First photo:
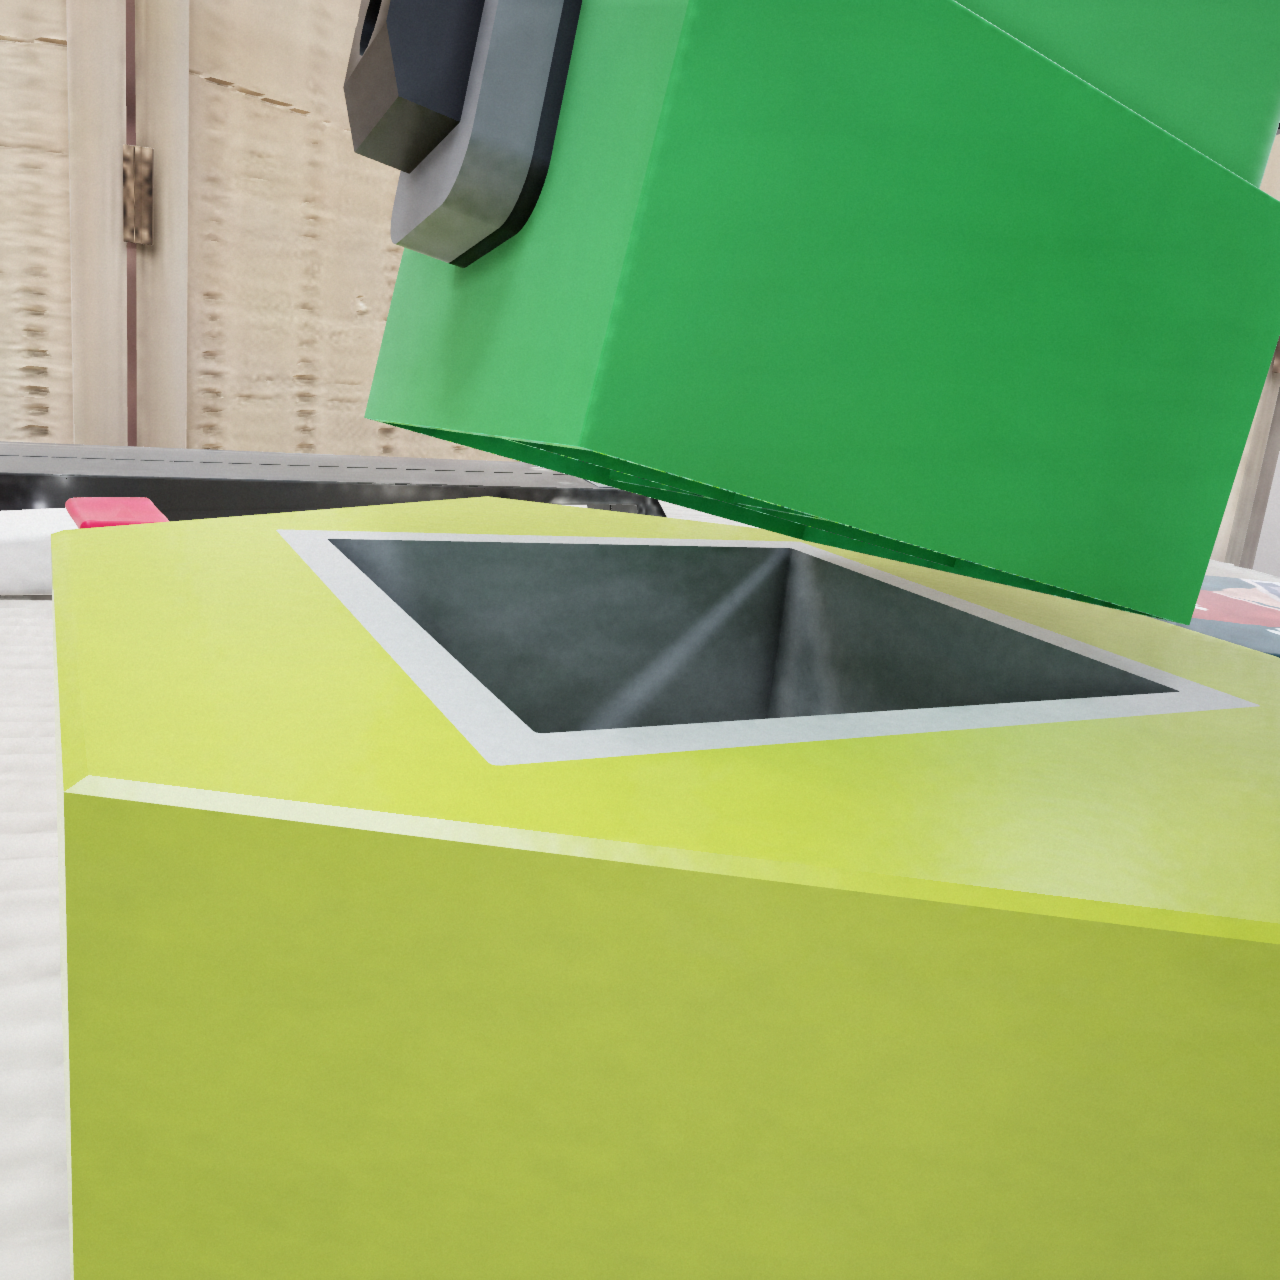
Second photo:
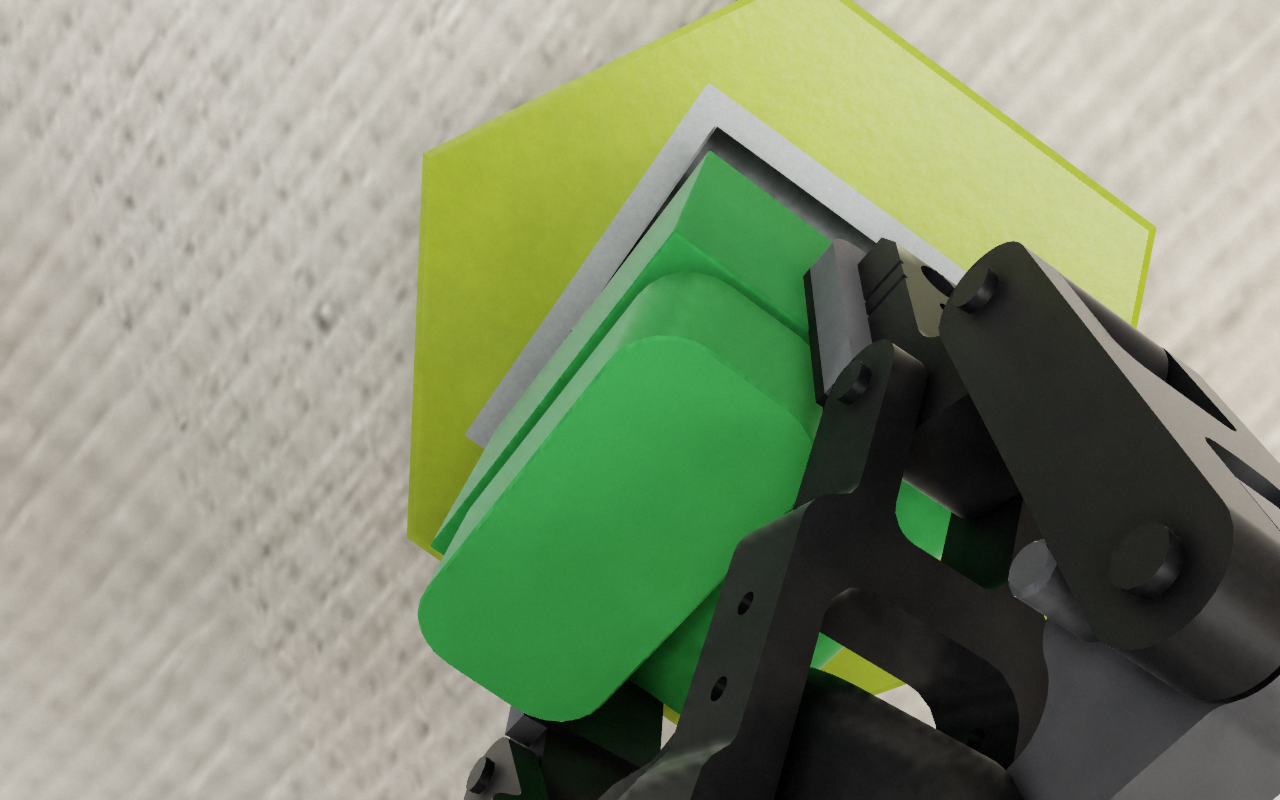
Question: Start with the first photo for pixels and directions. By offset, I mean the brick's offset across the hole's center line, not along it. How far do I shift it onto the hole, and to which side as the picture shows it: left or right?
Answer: 1.1 mm to the left

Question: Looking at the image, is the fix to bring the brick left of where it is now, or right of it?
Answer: The fix is to bring it left.

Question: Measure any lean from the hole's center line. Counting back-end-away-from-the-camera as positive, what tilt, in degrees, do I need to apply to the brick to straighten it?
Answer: -9.7 degrees

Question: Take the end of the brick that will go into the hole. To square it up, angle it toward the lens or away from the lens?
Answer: Away from the lens

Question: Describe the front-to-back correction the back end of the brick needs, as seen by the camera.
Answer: Leaning toward the camera

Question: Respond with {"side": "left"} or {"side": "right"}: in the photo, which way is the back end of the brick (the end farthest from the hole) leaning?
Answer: {"side": "right"}

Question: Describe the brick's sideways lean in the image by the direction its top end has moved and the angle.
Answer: Right, 7.6°
